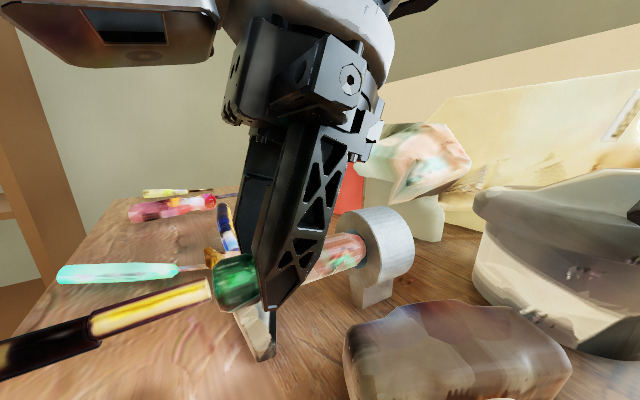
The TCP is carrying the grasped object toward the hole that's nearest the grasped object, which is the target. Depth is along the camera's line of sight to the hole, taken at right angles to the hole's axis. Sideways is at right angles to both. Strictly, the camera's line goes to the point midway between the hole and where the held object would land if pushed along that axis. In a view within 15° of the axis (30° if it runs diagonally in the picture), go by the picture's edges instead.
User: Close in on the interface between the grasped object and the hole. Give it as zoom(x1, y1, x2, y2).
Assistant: zoom(270, 170, 390, 290)
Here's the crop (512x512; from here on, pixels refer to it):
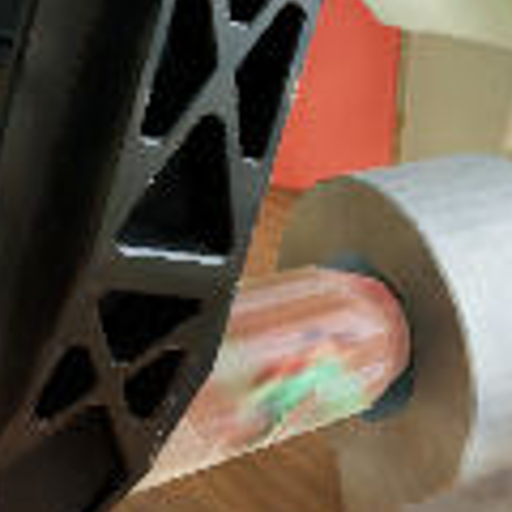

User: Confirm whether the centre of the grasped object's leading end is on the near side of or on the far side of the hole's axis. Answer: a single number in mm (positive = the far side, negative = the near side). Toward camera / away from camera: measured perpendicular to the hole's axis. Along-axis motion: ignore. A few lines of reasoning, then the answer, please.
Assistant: Leading end at (377, 325), hole at (358, 335)
Gap along the axis ≈ 0.6 mm
Pushed straight in, it lands at (381, 324)
Its miss has a component of 24.8 px to the near side
Scale that way ≈ 3.57 px/mm
Offset = 24.8 / 3.57 = 6.9 mm
Final answer: -6.9

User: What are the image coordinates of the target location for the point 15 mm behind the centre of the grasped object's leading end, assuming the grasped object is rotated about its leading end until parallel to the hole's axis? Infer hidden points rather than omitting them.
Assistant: (293, 349)

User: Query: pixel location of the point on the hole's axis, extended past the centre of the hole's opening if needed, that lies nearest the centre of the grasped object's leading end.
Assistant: (355, 336)
